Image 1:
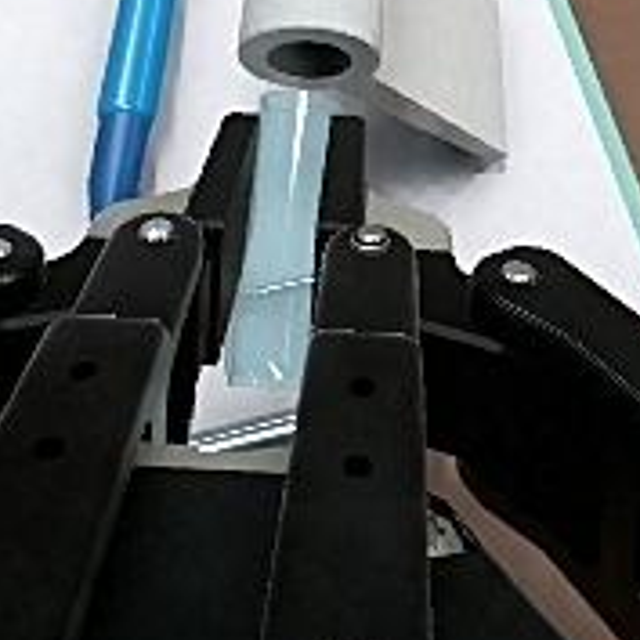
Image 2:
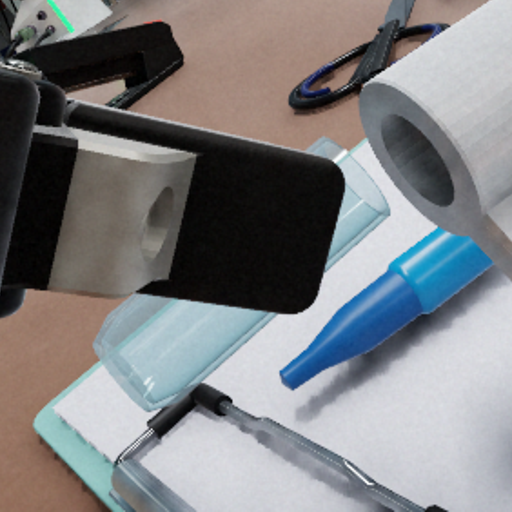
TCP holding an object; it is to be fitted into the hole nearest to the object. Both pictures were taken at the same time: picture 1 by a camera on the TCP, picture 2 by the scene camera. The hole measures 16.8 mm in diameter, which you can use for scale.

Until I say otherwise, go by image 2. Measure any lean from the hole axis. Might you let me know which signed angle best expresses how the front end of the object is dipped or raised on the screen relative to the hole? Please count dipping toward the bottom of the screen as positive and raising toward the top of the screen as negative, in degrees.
-6°
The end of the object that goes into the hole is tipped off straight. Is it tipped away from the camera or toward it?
toward
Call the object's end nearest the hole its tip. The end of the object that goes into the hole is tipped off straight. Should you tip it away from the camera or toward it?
away
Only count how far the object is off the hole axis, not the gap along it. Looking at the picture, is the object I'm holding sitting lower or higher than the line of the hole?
higher
